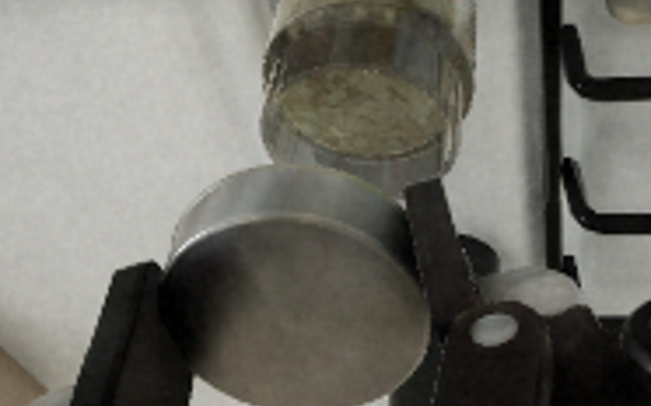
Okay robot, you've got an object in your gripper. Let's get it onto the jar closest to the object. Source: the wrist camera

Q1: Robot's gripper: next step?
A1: Swing the object's back end 14.2° away from the camera, pivoting on its leading end. Move the object 6.6 mm right and 2.9 mm towards the camera. Then guide it straight on.
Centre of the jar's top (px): (358, 140)
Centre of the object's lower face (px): (300, 270)
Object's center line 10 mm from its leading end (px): (293, 310)
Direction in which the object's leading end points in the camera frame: [0.14, -0.60, 0.79]
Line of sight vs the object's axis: 41.2°
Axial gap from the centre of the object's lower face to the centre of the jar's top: 30.2 mm
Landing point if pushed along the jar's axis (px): (322, 144)
